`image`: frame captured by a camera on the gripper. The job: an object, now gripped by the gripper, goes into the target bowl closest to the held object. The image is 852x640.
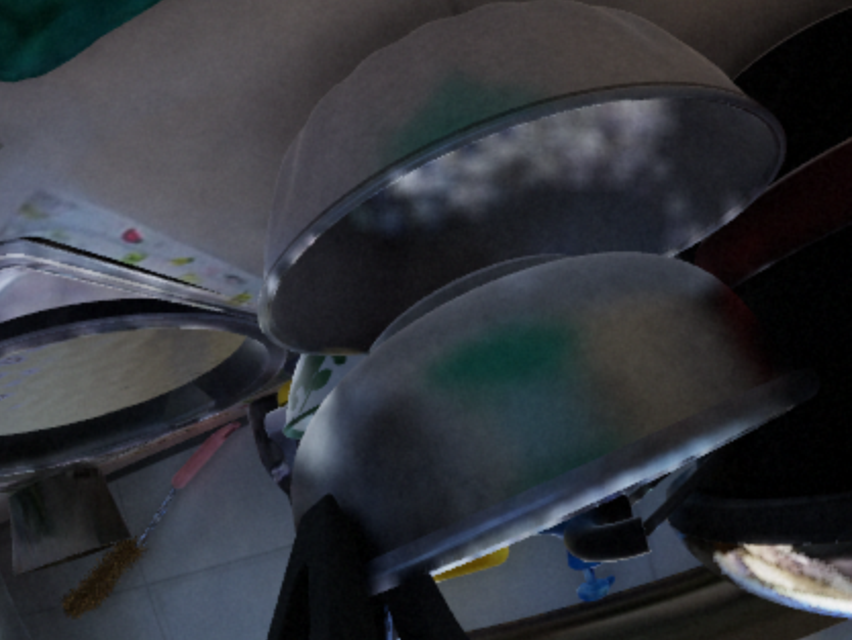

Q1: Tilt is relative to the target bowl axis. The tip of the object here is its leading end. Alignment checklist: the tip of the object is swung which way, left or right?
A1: left
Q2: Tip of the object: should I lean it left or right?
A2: Right.
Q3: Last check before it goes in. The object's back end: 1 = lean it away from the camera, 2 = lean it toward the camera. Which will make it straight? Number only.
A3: 1
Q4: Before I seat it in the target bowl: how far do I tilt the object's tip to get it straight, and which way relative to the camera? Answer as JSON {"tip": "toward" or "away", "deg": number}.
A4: {"tip": "toward", "deg": 9}
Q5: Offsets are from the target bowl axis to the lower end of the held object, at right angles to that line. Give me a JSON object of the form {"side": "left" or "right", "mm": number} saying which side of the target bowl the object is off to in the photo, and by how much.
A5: {"side": "left", "mm": 24.2}
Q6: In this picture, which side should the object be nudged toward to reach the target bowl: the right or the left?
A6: It should be nudged toward the right.
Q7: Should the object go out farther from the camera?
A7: Yes
